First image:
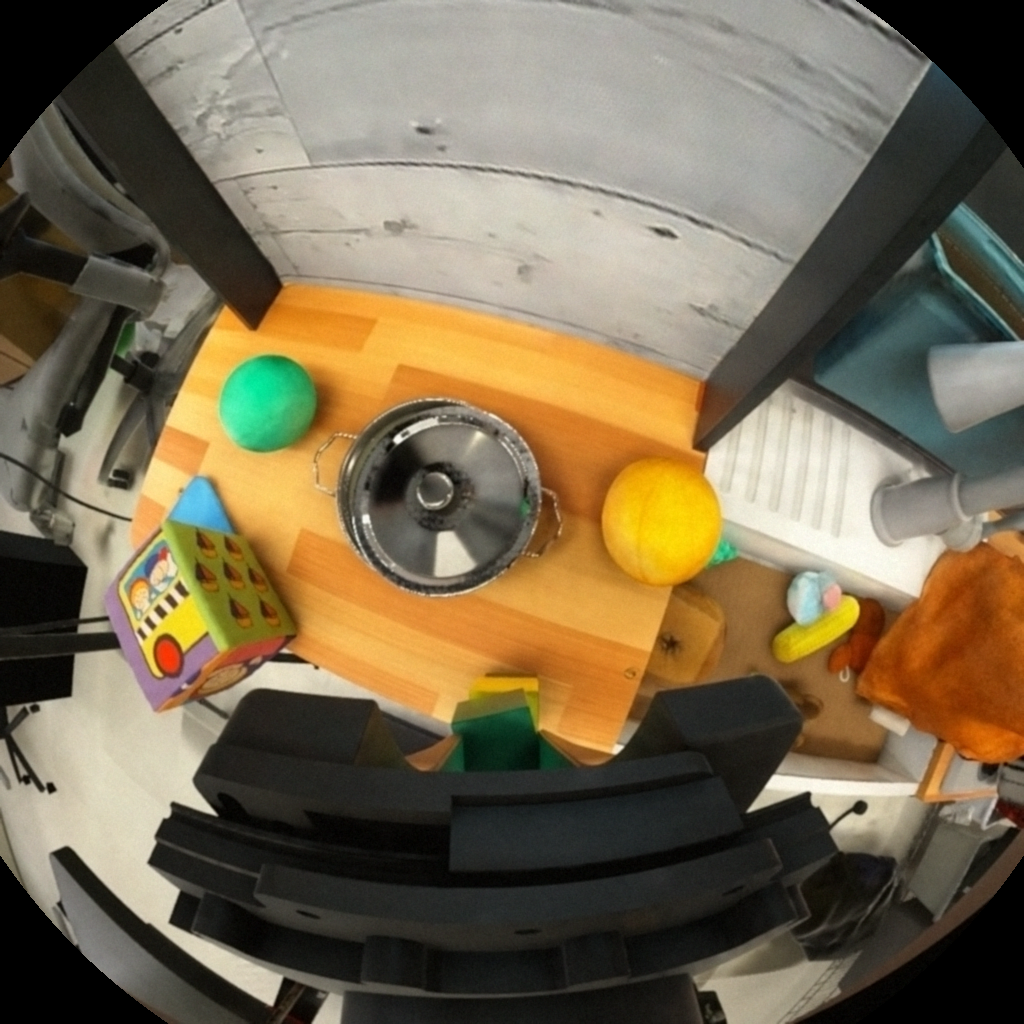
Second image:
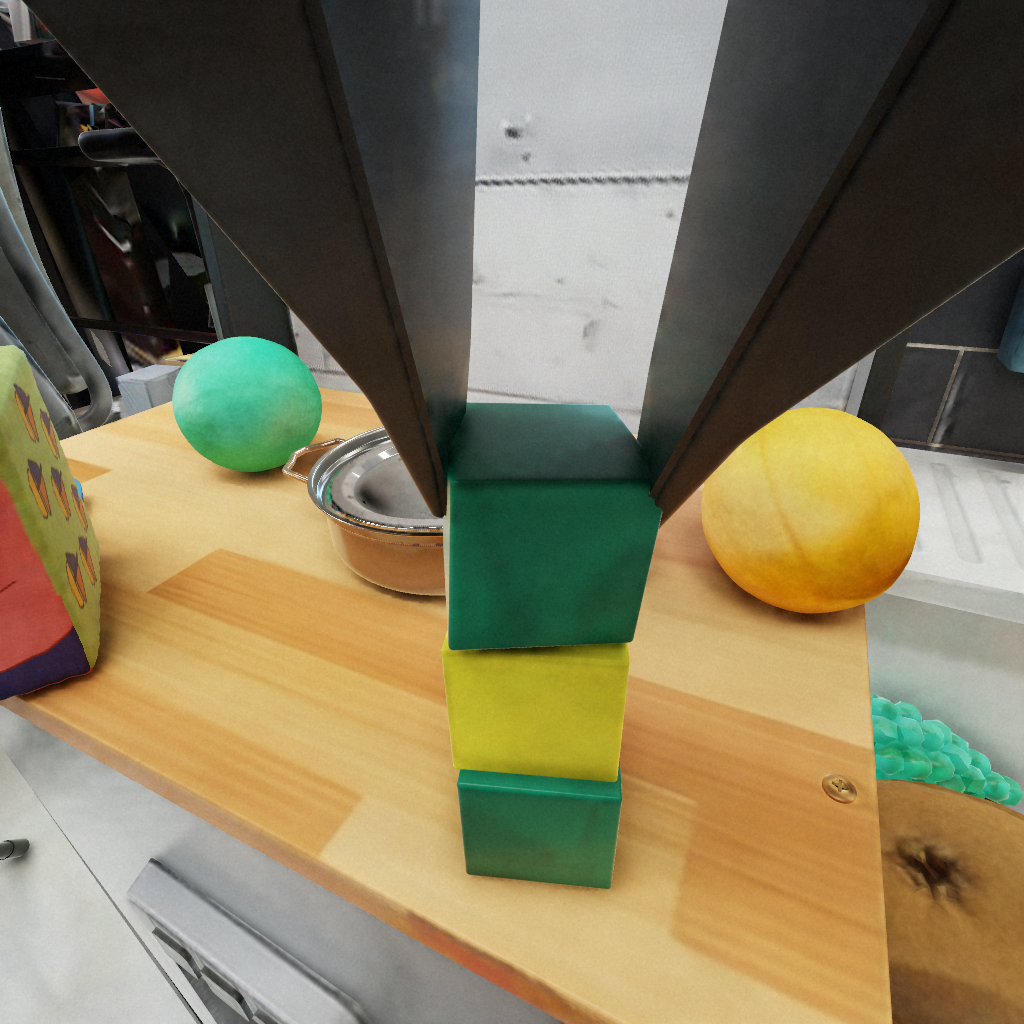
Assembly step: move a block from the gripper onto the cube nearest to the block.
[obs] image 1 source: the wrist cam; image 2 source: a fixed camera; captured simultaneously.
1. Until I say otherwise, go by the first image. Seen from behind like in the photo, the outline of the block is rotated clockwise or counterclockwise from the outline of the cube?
counterclockwise

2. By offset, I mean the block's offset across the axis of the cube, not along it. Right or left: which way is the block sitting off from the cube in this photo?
left

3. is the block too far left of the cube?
yes

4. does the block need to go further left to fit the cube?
no

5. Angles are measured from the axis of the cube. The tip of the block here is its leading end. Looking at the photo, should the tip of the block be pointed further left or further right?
It should be pointed further right.

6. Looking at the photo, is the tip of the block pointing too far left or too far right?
It's pointing too far left.

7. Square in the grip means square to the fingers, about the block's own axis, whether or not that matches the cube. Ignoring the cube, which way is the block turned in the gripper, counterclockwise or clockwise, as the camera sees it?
It's turned counterclockwise in the gripper.

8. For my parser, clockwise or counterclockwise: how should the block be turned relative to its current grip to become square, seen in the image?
clockwise

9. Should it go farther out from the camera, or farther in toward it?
Farther in toward the camera, 1 mm.

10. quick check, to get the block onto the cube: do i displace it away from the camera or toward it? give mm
toward the camera, 1 mm
